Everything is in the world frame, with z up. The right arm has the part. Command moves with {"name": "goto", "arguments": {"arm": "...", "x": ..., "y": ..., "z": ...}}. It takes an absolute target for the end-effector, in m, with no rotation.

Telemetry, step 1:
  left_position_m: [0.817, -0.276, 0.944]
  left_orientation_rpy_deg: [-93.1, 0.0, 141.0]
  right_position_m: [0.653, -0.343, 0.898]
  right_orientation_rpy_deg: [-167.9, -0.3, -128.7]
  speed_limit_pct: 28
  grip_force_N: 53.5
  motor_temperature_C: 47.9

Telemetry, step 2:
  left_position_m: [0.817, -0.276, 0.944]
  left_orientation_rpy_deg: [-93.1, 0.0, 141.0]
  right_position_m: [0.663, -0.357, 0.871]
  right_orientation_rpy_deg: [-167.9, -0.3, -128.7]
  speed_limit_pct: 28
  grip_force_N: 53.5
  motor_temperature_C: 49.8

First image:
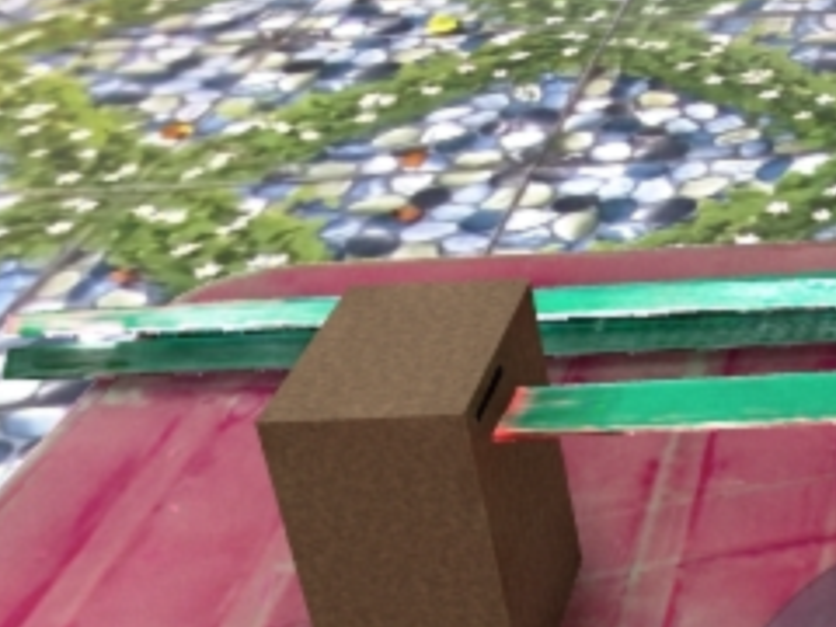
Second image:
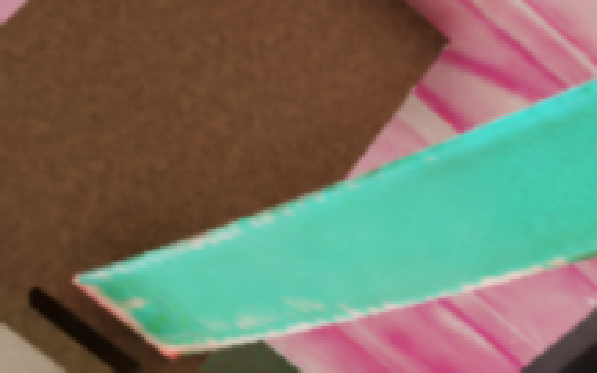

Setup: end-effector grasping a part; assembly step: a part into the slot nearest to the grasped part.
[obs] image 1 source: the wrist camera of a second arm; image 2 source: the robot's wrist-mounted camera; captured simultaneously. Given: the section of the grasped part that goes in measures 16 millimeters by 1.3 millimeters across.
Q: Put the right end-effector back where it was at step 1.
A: {"name": "goto", "arguments": {"arm": "right", "x": 0.653, "y": -0.343, "z": 0.898}}
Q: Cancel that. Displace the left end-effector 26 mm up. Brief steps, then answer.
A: Now at [0.817, -0.276, 0.944]
Move by [0.000, 0.000, 0.026]
x: 0.817 + 0.000 = 0.817
y: -0.276 + 0.000 = -0.276
z: 0.944 + 0.026 = 0.970
Answer: {"name": "goto", "arguments": {"arm": "left", "x": 0.817, "y": -0.276, "z": 0.970}}
